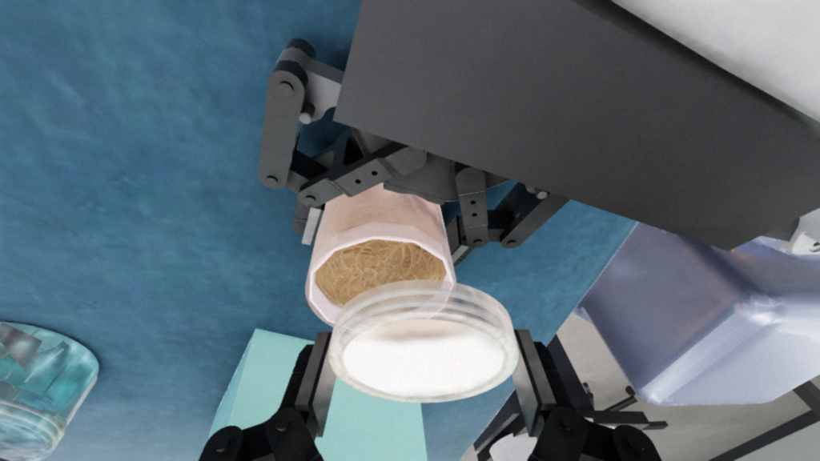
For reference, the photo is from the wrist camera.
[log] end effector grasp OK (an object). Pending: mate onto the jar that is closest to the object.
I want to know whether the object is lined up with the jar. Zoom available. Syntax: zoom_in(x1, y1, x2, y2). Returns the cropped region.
zoom_in(260, 110, 580, 430)
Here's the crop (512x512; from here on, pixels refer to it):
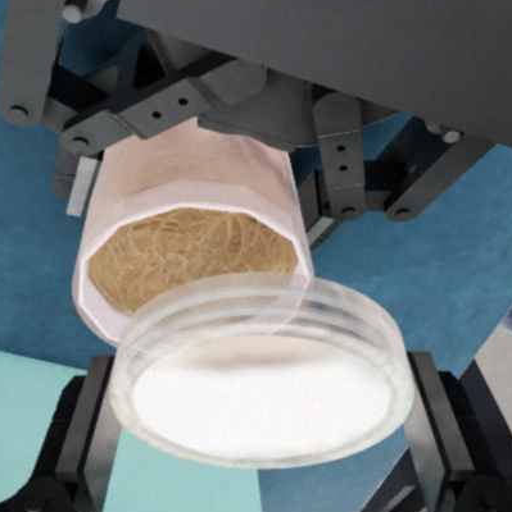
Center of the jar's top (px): (192, 291)
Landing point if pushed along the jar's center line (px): (250, 294)

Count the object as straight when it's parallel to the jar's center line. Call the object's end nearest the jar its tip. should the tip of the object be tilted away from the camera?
yes
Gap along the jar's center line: 0.026 m

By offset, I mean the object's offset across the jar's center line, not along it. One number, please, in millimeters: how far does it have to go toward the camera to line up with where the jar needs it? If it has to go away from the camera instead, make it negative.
+4 mm

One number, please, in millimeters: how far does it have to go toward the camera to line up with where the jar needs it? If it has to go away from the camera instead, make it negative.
+4 mm
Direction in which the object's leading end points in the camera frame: [0.01, -0.67, 0.74]
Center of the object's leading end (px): (259, 361)

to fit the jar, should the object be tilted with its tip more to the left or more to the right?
left

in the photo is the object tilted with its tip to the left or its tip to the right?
right
